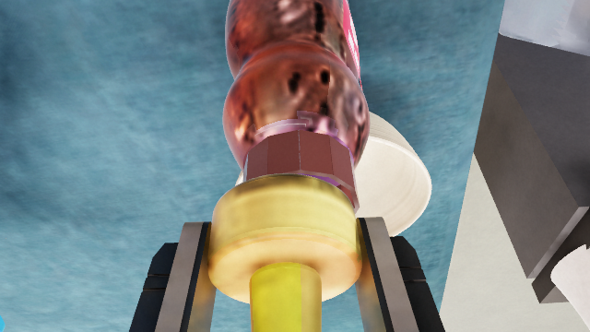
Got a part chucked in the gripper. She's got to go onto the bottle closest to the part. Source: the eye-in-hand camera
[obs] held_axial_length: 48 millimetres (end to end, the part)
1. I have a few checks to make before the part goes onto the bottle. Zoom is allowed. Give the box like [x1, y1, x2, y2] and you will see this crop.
[120, 42, 410, 332]
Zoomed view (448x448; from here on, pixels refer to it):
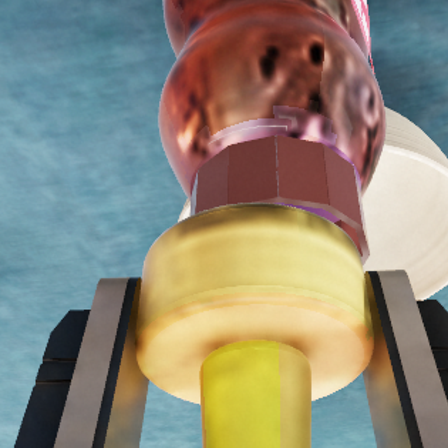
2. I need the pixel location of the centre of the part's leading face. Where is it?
[253, 269]
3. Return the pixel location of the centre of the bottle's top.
[278, 257]
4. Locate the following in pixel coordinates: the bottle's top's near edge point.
[278, 198]
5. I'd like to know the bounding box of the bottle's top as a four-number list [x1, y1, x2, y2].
[188, 199, 369, 304]
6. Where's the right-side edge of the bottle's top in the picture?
[369, 254]
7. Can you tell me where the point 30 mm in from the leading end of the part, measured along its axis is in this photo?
[256, 425]
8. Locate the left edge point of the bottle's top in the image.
[187, 260]
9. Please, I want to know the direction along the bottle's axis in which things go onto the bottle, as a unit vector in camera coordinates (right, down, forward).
[-0.03, -0.75, 0.66]
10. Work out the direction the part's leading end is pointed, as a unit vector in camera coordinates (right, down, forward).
[-0.04, -0.74, 0.67]
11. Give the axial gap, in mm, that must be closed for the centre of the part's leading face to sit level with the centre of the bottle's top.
2.6 mm
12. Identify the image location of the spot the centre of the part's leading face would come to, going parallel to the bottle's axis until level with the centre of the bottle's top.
[253, 257]
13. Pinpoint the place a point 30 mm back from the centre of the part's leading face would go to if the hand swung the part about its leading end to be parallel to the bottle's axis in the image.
[255, 427]
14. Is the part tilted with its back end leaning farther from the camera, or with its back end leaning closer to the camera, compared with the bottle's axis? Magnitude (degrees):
closer, 1.0°
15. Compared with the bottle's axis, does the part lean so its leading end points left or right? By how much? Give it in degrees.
left, 0.4°
